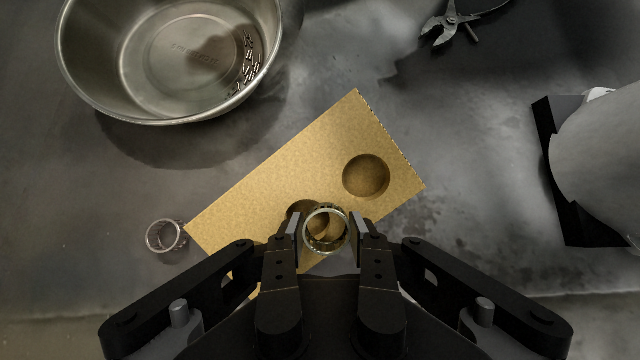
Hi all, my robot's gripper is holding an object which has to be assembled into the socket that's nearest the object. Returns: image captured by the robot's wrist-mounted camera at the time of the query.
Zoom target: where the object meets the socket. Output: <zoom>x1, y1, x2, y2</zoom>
<zoom>250, 140, 400, 290</zoom>
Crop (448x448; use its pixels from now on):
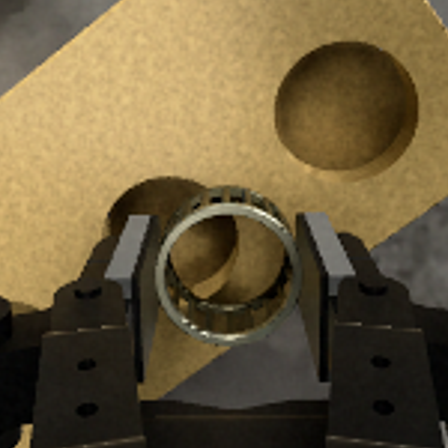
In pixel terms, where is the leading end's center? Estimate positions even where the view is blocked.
x=227, y=249
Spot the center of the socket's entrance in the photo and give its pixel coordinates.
x=170, y=243
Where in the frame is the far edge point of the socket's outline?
x=164, y=306
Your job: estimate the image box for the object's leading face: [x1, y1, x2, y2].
[161, 185, 293, 312]
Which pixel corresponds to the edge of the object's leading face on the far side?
x=221, y=312
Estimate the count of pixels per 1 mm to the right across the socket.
3.9
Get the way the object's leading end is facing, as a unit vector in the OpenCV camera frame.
[0.02, -0.14, 0.99]
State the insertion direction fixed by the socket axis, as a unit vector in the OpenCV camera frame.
[0.02, -0.19, 0.98]
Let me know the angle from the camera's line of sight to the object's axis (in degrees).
19
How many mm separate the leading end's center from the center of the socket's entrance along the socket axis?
1.8 mm
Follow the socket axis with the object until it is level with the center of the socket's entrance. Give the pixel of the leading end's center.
x=227, y=247
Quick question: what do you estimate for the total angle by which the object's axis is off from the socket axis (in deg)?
3
